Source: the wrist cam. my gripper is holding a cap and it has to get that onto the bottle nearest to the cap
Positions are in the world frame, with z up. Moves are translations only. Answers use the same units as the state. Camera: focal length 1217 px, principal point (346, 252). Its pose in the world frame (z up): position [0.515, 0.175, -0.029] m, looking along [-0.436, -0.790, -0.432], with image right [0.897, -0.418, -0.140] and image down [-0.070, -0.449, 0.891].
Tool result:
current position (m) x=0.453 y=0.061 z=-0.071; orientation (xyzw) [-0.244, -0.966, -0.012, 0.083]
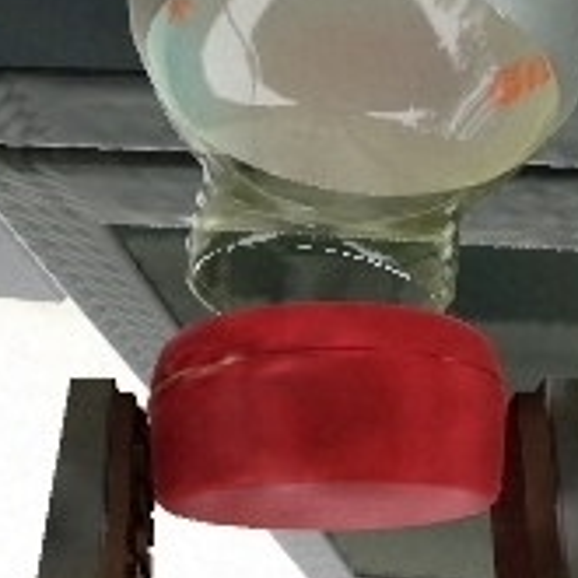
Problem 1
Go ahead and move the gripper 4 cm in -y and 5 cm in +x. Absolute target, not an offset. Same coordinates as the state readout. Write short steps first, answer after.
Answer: Now at x=0.453 y=0.061 z=-0.071
Move by x=0.050 y=-0.040 z=0.000
x: 0.453 + 0.050 = 0.503
y: 0.061 - 0.040 = 0.021
z: -0.071 + 0.000 = -0.071
Answer: x=0.503 y=0.021 z=-0.071
